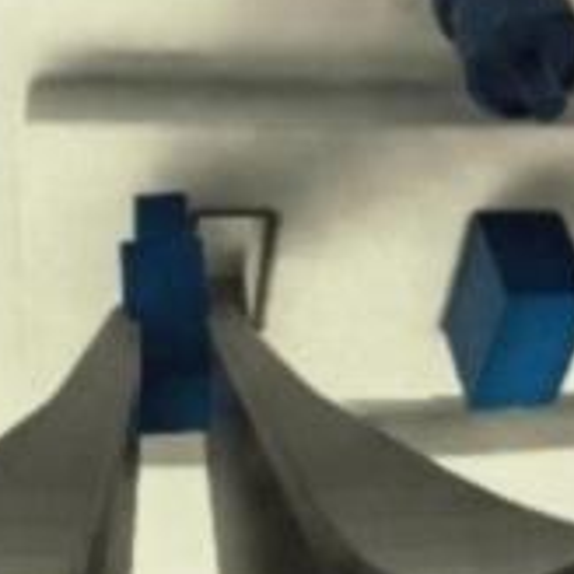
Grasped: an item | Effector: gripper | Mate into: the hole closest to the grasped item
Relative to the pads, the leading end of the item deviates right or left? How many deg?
0°
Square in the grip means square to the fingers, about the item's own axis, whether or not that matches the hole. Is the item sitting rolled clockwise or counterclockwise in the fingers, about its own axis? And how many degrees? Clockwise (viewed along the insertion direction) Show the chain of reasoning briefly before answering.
Across its leading end, its midline runs from (141, 249) to (192, 245)
Square in the fingers, that would run from (141, 247) to (192, 247)
So it's rolled about 6° counterclockwise
Answer: counterclockwise, 6°
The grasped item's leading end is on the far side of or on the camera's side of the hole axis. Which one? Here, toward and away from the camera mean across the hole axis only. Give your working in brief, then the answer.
Leading end at (166, 247), hole at (226, 277)
Gap along the axis ≈ 0.3 mm
Pushed straight in, it lands at (166, 245)
Its miss has a component of 36.8 px towards the camera
Scale that way ≈ 5.7 px/mm
Offset = 36.8 / 5.7 = 6.5 mm
Answer: camera's side
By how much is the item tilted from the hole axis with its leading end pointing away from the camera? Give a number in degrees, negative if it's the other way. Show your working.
If it were straight, the item would be seen about 43° from end-on
It's seen about 42° from end-on
Its back end leans 43 - 42 = 1° towards the camera, so its leading end points away from the camera
Answer: 1
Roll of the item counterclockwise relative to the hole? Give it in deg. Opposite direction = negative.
8
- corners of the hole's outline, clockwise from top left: (198, 218), (268, 218), (252, 330), (188, 330)
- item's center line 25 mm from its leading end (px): (173, 400)
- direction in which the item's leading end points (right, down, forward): [0.01, -0.54, 0.84]
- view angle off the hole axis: 44°
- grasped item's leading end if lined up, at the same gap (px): (226, 279)
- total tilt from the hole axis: 1°
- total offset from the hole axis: 9.7 mm
